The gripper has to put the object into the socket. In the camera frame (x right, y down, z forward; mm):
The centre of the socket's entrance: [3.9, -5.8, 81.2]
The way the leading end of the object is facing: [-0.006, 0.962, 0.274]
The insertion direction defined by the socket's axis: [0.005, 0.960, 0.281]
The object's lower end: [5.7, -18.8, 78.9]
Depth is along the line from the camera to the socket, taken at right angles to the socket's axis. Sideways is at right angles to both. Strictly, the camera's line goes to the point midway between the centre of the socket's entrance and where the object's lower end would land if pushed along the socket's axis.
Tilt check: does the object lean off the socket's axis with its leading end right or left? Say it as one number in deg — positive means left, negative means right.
1

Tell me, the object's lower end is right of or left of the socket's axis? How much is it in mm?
2 mm right

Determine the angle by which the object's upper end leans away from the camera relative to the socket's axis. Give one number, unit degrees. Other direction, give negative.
0

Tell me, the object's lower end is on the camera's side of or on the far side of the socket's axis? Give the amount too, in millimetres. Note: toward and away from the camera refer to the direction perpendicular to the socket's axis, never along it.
2 mm to the far side
